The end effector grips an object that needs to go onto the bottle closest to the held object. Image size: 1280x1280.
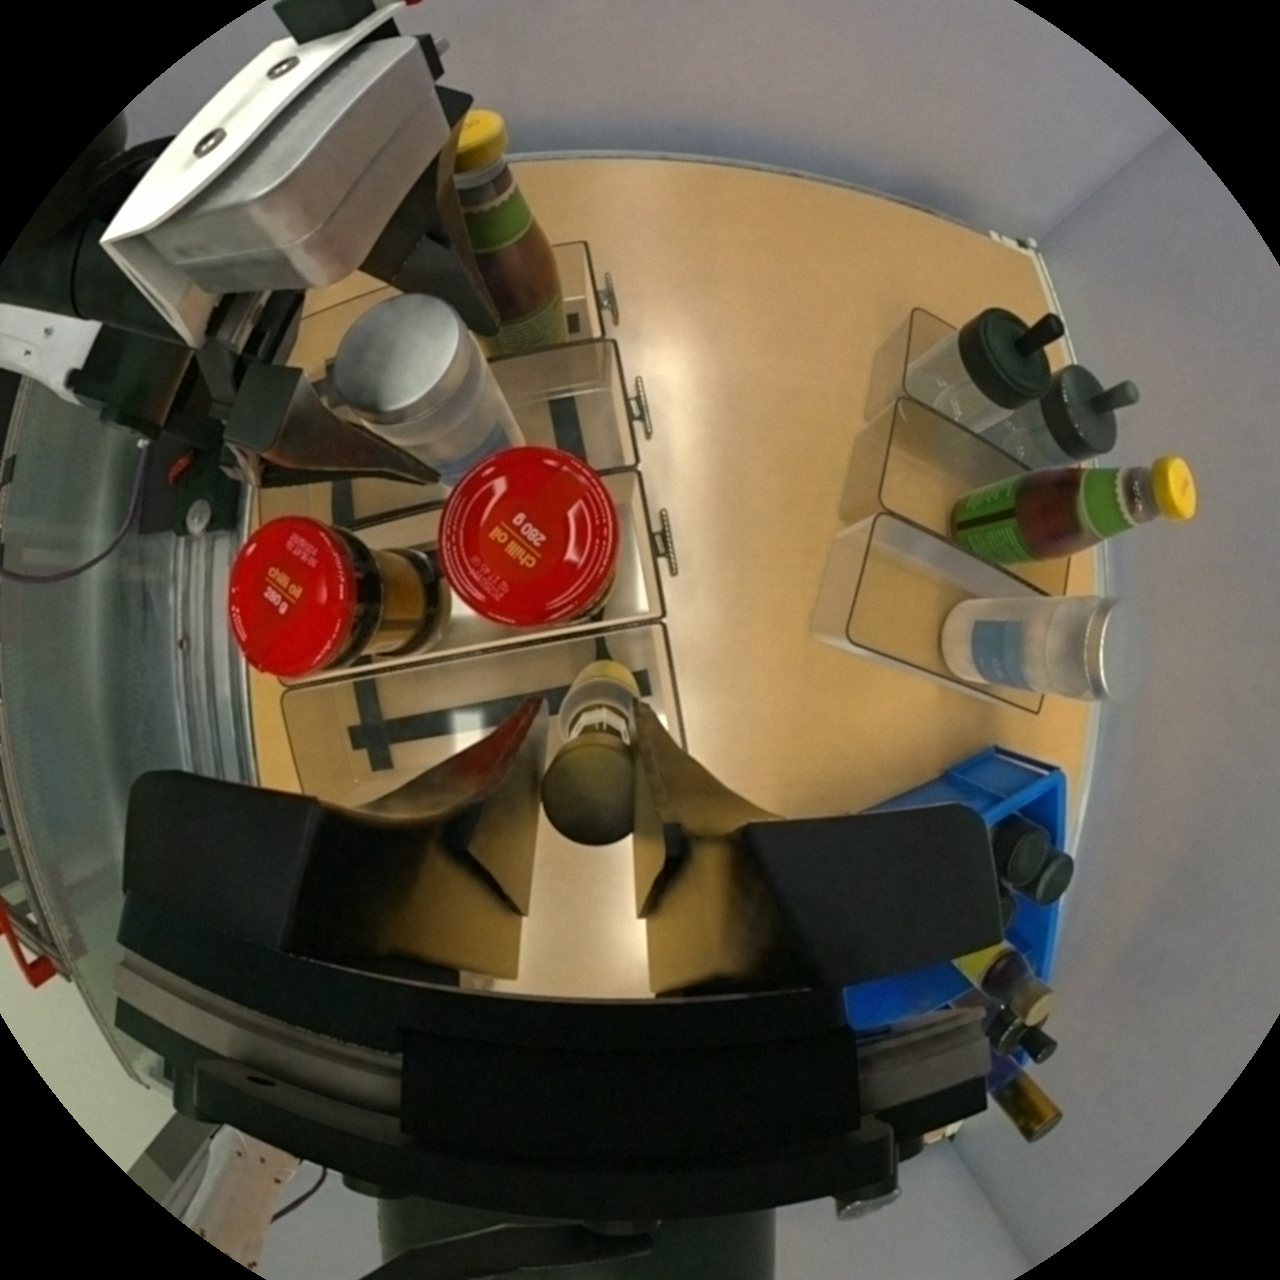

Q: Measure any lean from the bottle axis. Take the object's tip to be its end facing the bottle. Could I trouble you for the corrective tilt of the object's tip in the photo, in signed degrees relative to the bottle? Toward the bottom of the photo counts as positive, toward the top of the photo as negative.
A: -4°
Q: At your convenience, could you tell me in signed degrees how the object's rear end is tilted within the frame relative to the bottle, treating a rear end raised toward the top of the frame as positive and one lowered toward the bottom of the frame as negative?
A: +4°
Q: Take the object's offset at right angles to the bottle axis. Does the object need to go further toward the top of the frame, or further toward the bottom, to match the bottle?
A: Further toward the top
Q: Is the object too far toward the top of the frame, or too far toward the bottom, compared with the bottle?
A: Too far toward the bottom
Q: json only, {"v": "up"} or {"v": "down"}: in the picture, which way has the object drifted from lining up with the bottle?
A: {"v": "down"}
